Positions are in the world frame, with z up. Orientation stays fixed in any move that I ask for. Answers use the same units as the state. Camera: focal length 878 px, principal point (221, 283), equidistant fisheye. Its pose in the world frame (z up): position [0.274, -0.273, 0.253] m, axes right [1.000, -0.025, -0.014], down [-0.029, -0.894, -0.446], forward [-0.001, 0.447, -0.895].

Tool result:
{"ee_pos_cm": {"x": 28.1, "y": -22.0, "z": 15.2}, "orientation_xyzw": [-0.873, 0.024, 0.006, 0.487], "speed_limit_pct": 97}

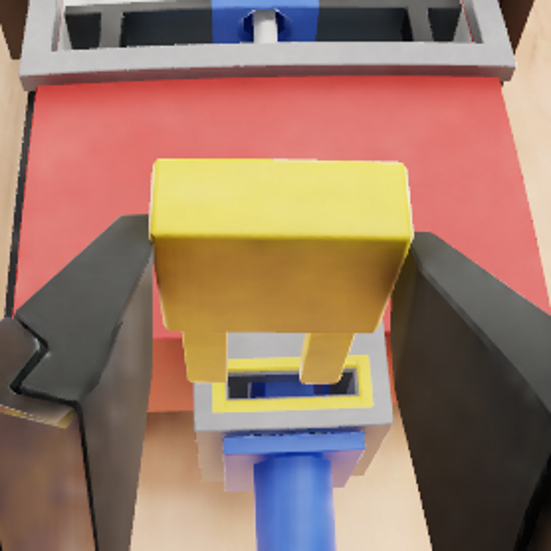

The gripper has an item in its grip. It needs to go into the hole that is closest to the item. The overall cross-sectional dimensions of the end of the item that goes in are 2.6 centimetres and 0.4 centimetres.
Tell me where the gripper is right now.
{"x": 28.1, "y": -22.0, "z": 15.2}
